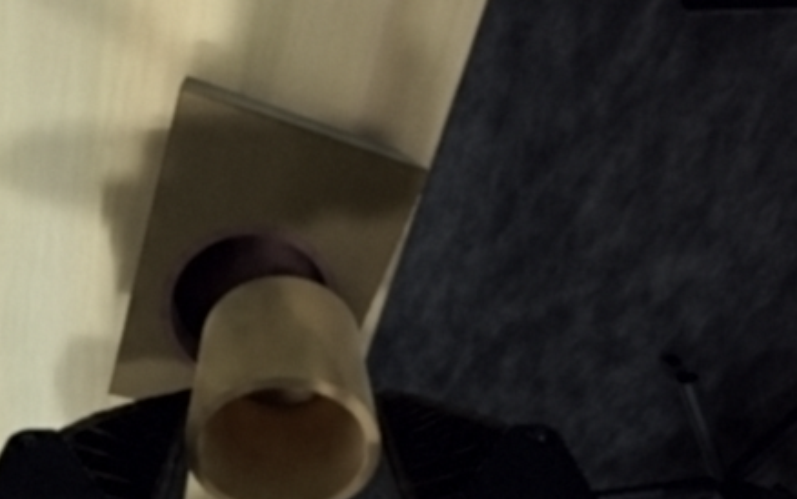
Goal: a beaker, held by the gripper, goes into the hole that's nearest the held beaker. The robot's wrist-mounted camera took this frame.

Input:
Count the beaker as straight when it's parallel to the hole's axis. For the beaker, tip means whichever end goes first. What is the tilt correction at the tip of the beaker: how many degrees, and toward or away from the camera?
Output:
6° away from the camera

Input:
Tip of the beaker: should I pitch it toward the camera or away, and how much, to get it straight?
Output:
Away, 6°

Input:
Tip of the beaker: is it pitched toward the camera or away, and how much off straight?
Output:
Toward, 6°

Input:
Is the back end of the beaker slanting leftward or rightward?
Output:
It slants leftward.

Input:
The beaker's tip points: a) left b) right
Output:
b

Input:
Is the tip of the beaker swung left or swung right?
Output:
It's swung right.

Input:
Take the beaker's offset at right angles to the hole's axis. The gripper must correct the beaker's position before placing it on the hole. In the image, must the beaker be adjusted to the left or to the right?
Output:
To the left

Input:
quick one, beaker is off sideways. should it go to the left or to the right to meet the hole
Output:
to the left

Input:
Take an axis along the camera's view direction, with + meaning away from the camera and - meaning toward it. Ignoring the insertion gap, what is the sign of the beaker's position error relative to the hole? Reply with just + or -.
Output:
+

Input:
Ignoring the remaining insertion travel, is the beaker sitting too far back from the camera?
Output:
Yes.
